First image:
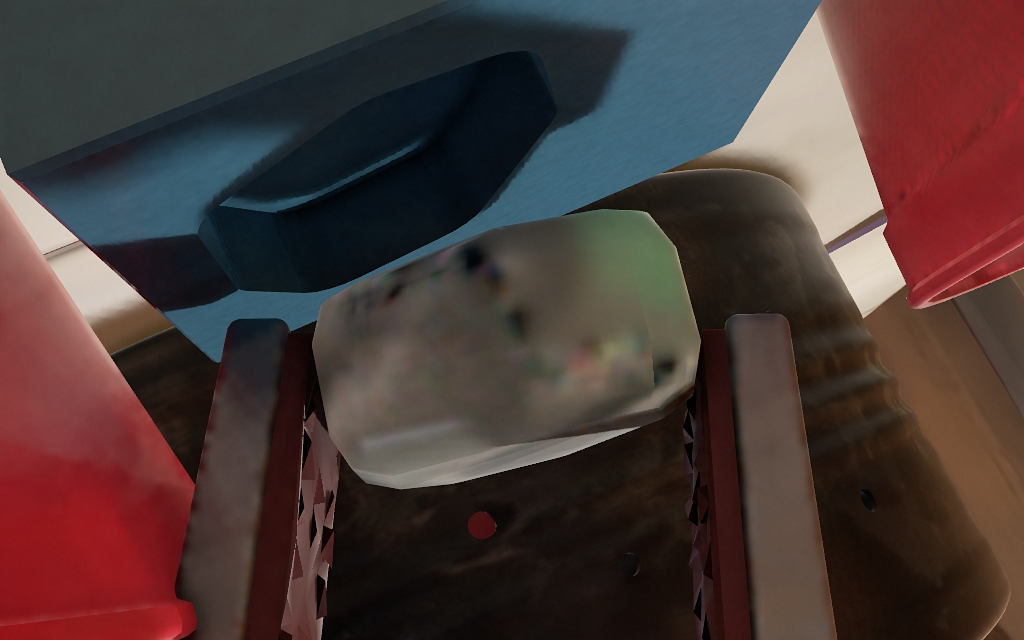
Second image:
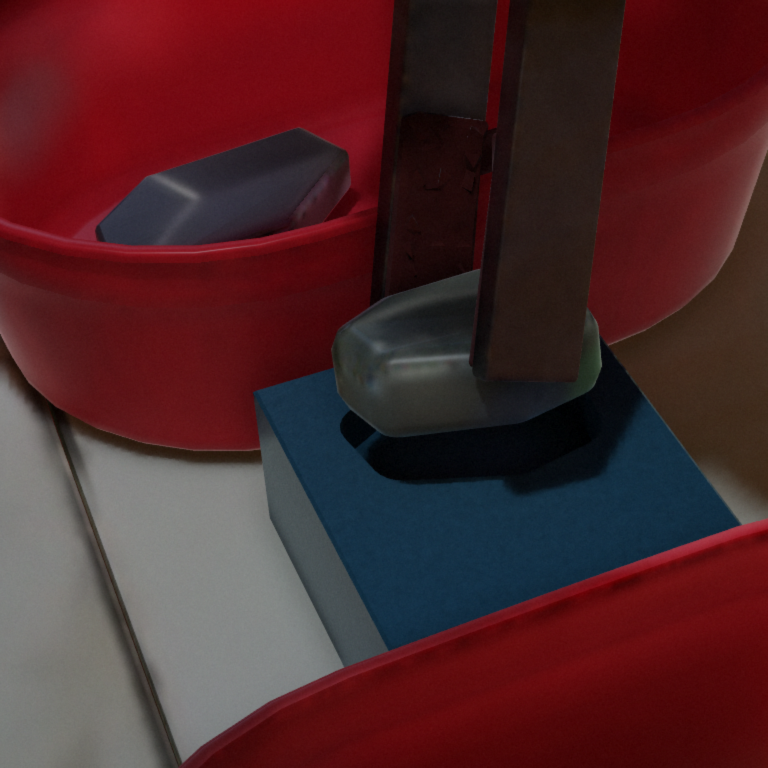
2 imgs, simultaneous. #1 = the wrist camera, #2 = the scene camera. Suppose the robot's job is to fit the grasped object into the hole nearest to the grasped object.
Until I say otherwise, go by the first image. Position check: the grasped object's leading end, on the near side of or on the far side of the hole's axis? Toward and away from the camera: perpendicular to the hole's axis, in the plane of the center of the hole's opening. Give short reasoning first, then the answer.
The first image: leading end at (487, 280), hole at (390, 194)
The second image: leading end at (471, 395), hole at (470, 419)
Let g be the gap along the axis, d the offset away from the first image's camera, and s the offset to the right in the first image
s ≈ 5.1 mm
In the first image it looks 11.2 mm out along the axis: 0.95 g + 0.31 d - 0.01 s = 11.2
In the second image it looks 0.4 mm across the axis (right is positive): -0.89 d + 0.46 s = 0.4
Solving: g = 11.1 mm, d = 2.2 mm
So: Far side
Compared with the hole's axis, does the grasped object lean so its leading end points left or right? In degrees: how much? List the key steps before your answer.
Leading end at (487, 280)
10 mm back along its center line: (511, 380)
If it were straight, that would be at (531, 373)
The difference has a component of 21.2 px left
At about 10.6 px/mm, that's 21.2 / 10.6 = 2.0 mm
Its tail end leans asin(2.0 / 10) = 12° that way, so its leading end points right
So: 12 degrees right
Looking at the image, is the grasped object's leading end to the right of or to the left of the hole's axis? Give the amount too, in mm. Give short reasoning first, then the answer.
Leading end at (487, 280), hole at (390, 194)
Gap along the axis ≈ 11.1 mm
Pushed straight in, it lands at (441, 179)
Its miss has a component of 52.4 px right
Scale that way ≈ 10.35 px/mm
Offset = 52.4 / 10.35 = 5.1 mm
So: 5.1 mm right
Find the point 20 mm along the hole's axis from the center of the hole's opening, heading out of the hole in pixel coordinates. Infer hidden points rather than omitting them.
(476, 383)
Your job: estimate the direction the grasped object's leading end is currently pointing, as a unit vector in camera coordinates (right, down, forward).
[-0.23, -0.96, 0.19]
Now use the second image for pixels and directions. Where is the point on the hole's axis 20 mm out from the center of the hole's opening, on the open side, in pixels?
(467, 337)
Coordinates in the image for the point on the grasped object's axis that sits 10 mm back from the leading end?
(464, 347)
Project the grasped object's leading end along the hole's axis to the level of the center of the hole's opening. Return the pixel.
(473, 440)
